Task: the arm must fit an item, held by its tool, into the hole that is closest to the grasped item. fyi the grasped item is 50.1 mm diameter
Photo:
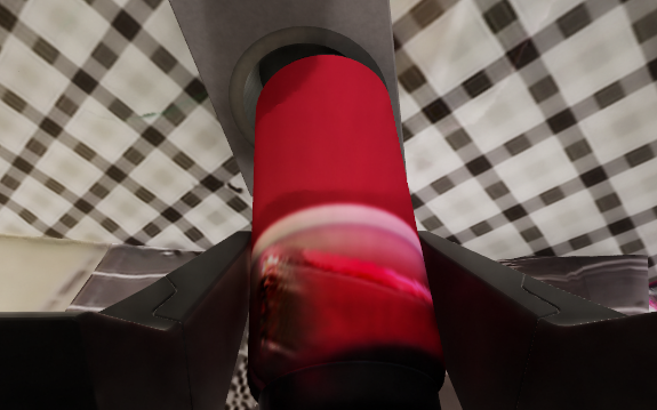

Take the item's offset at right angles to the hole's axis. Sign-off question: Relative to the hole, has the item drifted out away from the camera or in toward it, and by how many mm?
In toward the camera, 4 mm

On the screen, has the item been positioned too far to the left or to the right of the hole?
It has been positioned too far to the right.

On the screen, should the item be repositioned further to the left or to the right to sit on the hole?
It should be repositioned further to the left.

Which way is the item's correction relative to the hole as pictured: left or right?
Left

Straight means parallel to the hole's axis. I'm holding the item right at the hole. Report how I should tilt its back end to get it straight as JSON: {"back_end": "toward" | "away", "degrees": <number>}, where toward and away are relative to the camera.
{"back_end": "toward", "degrees": 2}

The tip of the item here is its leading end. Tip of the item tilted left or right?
Left

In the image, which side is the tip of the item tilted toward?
Left
